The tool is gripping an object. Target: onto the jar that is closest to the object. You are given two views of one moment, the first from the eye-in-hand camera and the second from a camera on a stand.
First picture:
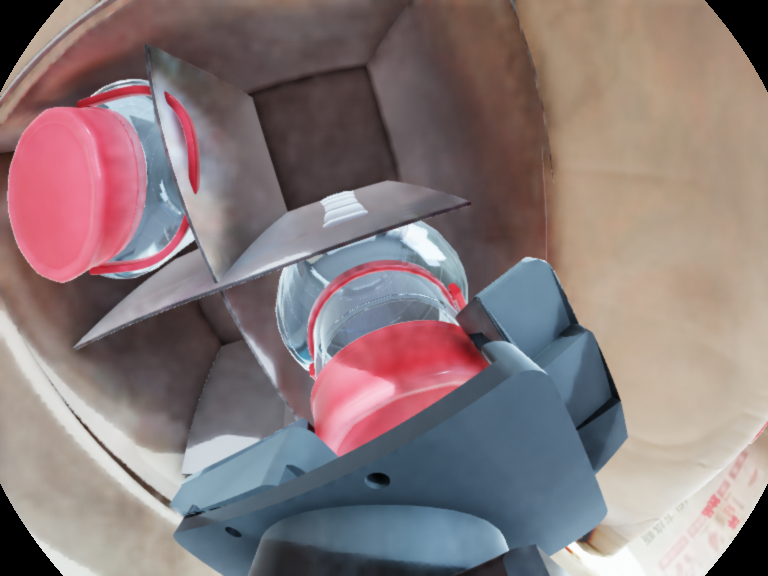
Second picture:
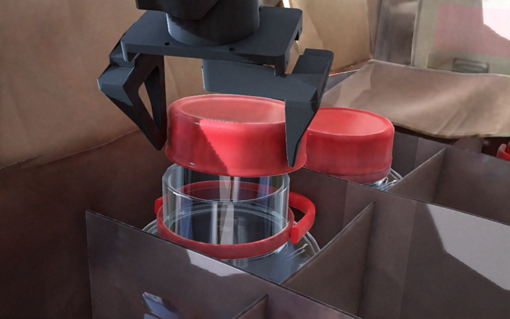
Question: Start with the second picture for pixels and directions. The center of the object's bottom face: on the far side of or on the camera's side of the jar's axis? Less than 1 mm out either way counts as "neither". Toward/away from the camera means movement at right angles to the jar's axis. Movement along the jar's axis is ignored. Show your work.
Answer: The second picture: leading end at (236, 154), jar at (226, 175)
The first picture: leading end at (404, 396), jar at (396, 367)
Let g be the gap along the axis, d the offset away from the second picture's camera, and s the offset to the right in the second picture
s ≈ 7.1 mm
In the second picture it looks 17.0 mm out along the axis: 0.93 g + 0.38 d = 17.0
In the first picture it looks -1.6 mm across the axis (right is positive): 0.56 d - 0.83 s = -1.6
Solving: g = 15.1 mm, d = 7.7 mm
Answer: Far side
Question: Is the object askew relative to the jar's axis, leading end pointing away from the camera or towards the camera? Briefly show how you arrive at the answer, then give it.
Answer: If it were straight, the object would be seen about 70° from end-on
It's seen about 73° from end-on
Its back end leans 73 - 70 = 3° away from the camera, so its leading end points towards the camera
Answer: Towards
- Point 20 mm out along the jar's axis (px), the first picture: (405, 389)
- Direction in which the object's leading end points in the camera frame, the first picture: [-0.22, -0.46, 0.86]
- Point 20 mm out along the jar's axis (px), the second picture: (227, 151)
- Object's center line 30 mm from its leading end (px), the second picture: (238, 116)
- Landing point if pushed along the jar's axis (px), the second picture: (235, 172)
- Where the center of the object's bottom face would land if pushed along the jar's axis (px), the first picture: (398, 380)
